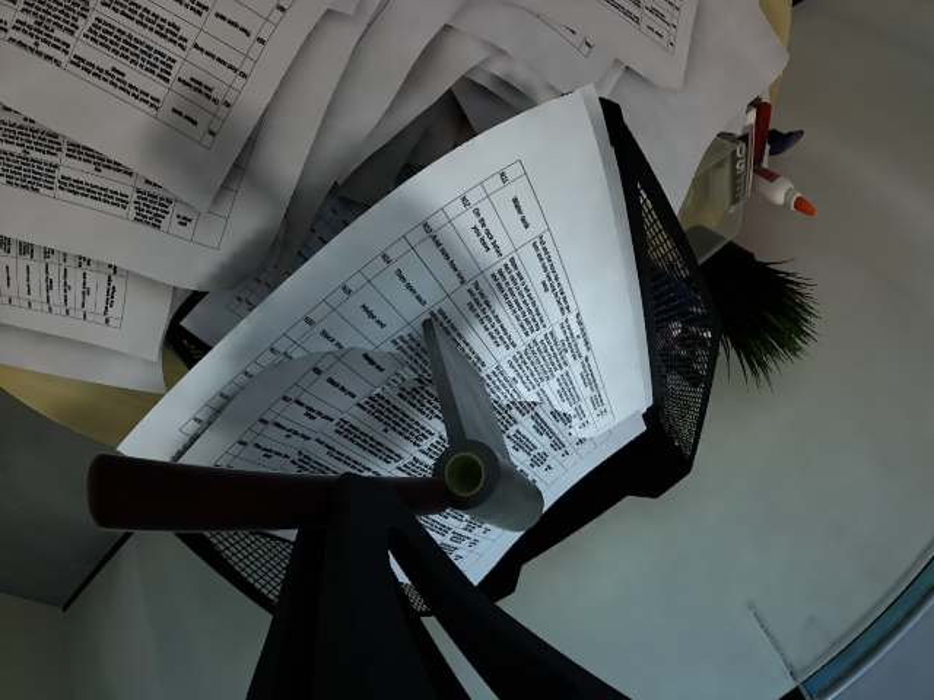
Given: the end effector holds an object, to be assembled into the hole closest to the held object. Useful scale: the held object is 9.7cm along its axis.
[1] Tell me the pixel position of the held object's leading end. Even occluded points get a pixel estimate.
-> (437, 495)

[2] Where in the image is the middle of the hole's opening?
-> (464, 473)

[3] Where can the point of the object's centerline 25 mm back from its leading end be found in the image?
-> (386, 498)

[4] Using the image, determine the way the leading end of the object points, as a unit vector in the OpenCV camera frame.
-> [0.46, 0.24, 0.85]

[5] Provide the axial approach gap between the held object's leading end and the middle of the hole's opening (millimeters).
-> 1.1

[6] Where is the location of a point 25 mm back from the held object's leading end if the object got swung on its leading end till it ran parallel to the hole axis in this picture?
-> (392, 474)

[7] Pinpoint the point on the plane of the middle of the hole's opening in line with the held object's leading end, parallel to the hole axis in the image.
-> (438, 495)

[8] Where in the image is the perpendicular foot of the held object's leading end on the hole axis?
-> (462, 473)

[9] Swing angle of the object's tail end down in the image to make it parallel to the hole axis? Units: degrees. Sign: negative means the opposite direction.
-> -15

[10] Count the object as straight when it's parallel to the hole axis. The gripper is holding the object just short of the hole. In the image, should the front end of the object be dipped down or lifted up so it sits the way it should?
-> down

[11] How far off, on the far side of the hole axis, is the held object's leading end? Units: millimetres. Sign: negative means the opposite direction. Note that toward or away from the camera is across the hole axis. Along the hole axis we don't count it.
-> 4.1

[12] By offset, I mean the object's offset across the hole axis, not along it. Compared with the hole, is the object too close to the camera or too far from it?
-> Too far
